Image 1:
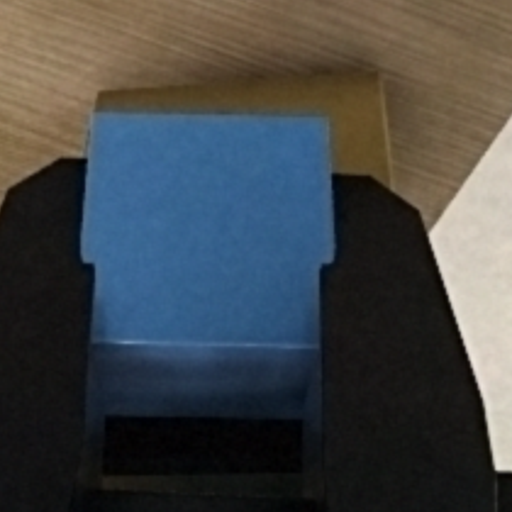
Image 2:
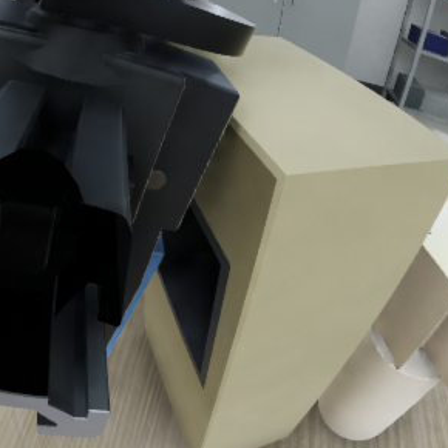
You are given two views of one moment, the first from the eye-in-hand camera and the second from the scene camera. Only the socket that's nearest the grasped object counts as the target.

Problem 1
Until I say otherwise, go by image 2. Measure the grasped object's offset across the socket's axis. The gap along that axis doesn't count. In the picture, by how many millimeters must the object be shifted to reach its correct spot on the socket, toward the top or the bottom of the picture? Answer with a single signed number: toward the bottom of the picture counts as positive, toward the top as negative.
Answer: +2.8 mm
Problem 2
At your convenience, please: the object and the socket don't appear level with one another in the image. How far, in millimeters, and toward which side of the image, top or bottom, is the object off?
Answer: Toward the top, 2.8 mm
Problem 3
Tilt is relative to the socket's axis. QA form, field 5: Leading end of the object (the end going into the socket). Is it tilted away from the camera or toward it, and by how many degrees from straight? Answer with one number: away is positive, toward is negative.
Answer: 10°
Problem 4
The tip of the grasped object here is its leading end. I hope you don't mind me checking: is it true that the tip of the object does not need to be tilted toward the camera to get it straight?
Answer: No
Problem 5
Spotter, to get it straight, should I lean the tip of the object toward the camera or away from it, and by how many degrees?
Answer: Toward the camera, 10°
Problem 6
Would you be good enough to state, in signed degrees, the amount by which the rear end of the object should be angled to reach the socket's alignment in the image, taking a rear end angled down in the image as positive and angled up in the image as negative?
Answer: +23°
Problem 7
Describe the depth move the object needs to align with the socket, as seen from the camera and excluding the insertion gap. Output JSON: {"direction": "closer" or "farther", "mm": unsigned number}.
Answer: {"direction": "closer", "mm": 2.3}
